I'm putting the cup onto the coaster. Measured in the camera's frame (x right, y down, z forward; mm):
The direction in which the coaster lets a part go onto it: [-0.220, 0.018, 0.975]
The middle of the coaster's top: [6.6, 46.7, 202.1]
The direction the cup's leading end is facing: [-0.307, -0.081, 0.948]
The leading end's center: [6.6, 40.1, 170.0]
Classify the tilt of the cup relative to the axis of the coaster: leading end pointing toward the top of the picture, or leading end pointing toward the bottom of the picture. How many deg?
6 degrees up
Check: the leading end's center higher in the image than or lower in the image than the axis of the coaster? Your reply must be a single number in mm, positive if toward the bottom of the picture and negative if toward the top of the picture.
-6
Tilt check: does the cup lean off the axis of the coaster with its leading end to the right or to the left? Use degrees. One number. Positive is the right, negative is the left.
-5
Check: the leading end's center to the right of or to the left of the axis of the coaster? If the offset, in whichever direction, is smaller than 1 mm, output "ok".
left
